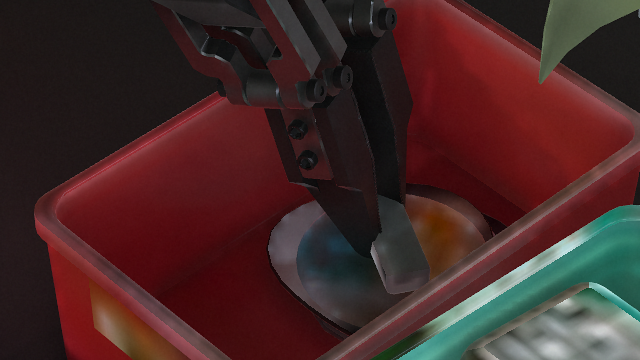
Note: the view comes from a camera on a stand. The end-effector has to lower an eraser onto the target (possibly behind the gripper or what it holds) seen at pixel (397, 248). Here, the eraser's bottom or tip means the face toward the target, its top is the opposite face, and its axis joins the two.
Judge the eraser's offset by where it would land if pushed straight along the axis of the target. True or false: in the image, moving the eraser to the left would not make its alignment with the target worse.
False
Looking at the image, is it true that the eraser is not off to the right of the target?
Yes
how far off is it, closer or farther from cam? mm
closer, 6 mm
